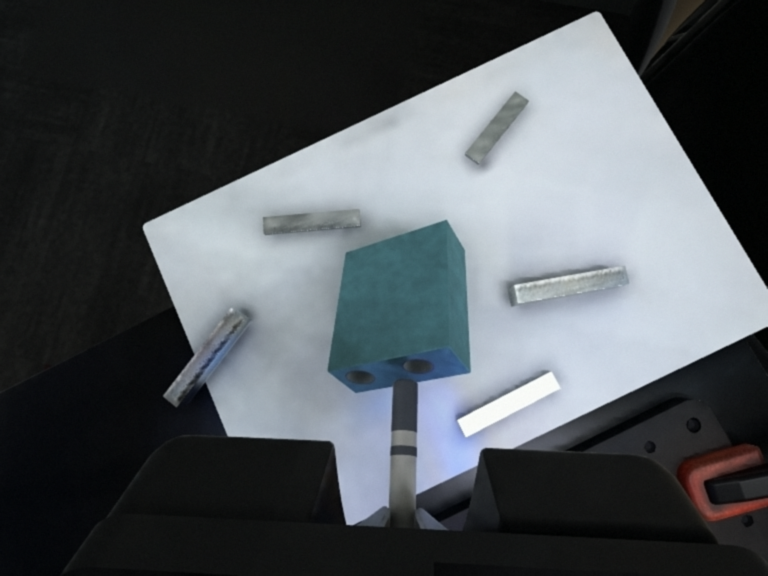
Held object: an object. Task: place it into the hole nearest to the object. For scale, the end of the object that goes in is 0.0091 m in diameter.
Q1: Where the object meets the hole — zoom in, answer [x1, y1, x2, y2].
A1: [340, 320, 490, 470]
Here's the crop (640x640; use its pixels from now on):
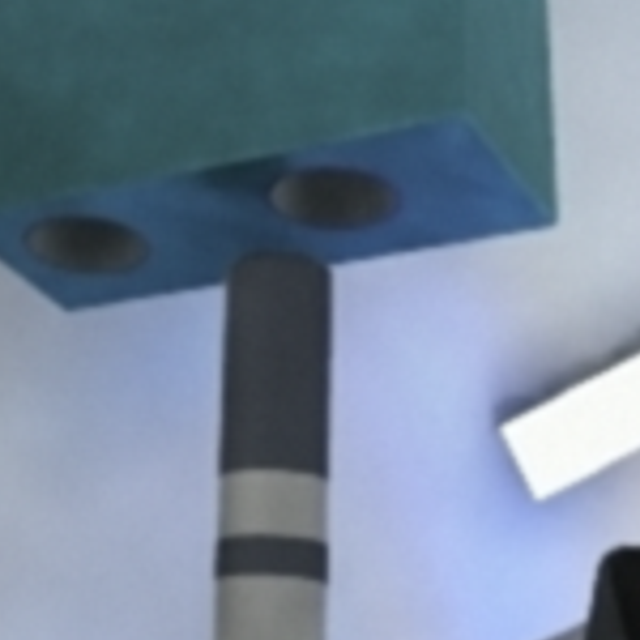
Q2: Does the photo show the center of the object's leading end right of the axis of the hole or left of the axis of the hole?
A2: Left
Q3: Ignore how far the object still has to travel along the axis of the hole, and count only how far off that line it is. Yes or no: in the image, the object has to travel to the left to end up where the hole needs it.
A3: No
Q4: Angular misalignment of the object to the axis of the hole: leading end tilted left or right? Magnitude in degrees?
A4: 1° left
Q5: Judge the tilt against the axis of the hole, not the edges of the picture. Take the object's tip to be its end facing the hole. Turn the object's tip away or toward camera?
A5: away
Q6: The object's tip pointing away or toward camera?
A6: toward
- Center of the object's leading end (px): [279, 264]
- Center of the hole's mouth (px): [333, 198]
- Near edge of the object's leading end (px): [279, 248]
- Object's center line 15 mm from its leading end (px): [274, 441]
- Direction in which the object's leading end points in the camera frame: [0.05, -0.89, 0.46]
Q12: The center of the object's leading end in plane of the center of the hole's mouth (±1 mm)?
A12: No
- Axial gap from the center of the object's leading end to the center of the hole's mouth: 6.6 mm
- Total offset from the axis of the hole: 4.6 mm
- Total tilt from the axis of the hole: 10°
